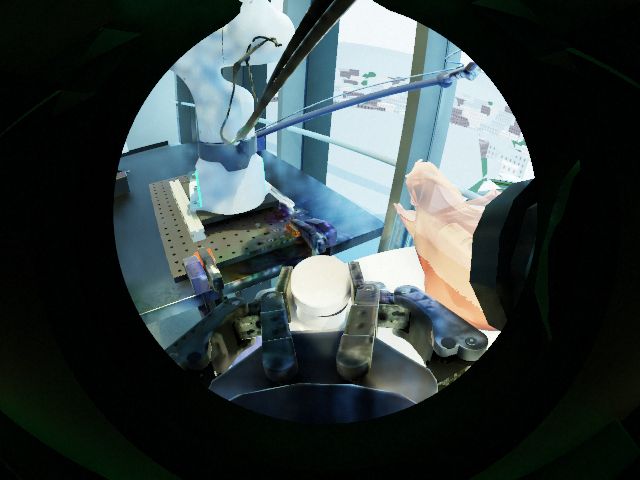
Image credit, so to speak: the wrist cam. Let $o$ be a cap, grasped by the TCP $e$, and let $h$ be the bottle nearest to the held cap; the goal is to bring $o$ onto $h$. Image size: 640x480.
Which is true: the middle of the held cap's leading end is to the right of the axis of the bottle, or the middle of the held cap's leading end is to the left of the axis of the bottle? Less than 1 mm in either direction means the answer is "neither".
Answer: left
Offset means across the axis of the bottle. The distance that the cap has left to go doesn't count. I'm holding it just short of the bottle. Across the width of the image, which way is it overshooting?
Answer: To the left.
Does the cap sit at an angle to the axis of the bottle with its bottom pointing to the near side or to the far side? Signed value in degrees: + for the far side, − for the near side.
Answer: +14.6
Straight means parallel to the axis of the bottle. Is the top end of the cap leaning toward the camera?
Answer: Yes
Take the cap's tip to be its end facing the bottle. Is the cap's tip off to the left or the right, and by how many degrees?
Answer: The right, 6.8°
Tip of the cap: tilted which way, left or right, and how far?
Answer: 6.8° to the right
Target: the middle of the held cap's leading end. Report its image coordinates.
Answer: (321, 289)
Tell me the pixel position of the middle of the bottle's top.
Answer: (323, 297)
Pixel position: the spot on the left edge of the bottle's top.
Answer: (297, 294)
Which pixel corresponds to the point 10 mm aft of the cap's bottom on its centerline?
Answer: (320, 281)
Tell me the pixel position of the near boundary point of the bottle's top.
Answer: (320, 316)
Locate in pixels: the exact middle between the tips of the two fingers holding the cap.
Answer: (321, 276)
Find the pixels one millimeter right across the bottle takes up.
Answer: 1.5
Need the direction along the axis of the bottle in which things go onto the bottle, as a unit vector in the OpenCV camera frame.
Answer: [-0.08, 0.82, 0.56]
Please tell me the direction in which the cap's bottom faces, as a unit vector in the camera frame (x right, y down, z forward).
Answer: [0.06, 0.66, 0.75]
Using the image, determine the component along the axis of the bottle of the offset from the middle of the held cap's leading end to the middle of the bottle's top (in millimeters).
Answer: 8
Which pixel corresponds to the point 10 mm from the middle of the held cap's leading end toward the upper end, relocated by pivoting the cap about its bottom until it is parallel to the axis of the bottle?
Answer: (322, 278)
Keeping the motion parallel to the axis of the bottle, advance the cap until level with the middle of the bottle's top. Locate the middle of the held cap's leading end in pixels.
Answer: (320, 297)
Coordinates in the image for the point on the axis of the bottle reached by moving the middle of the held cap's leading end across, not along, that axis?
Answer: (324, 289)
